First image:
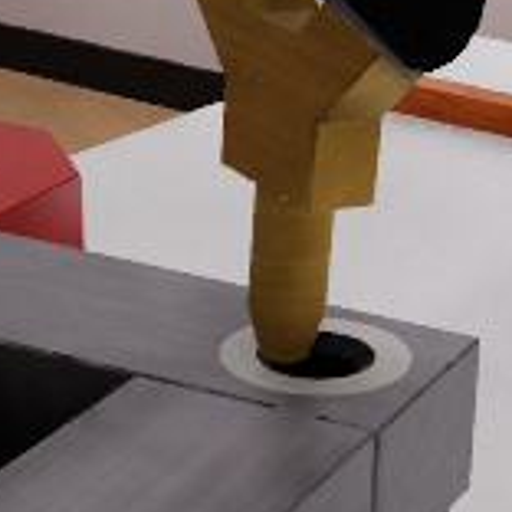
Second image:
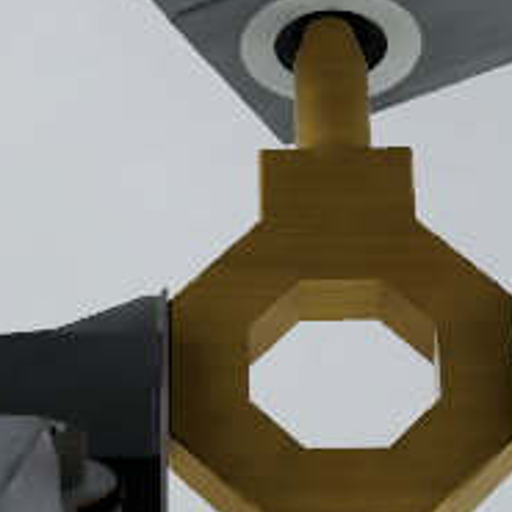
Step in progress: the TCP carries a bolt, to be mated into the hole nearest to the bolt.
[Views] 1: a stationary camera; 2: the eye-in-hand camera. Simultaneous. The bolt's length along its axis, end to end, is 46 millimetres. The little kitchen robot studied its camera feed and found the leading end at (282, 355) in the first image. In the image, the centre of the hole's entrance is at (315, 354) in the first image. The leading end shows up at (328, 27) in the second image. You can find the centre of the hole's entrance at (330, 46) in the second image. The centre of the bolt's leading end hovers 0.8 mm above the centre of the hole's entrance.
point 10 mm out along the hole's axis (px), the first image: (319, 233)
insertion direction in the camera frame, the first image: [-0.07, 0.87, 0.48]
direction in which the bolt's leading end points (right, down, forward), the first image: [-0.12, 0.88, 0.45]
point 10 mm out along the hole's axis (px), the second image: (336, 142)
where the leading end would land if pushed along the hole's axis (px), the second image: (328, 20)
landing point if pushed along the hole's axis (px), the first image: (282, 364)
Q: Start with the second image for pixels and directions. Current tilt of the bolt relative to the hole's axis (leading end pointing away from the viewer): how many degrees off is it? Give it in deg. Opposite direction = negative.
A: -4
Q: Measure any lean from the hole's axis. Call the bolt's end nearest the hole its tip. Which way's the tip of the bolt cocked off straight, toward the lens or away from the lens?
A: Toward
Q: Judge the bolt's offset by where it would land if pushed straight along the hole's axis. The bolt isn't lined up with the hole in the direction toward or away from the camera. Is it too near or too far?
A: Too near
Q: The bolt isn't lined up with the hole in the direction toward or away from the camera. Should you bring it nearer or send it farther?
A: Farther
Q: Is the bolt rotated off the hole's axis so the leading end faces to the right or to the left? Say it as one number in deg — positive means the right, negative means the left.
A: 1
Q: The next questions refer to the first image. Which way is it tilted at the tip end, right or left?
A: left
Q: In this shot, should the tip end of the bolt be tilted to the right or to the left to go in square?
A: It should be tilted to the right.
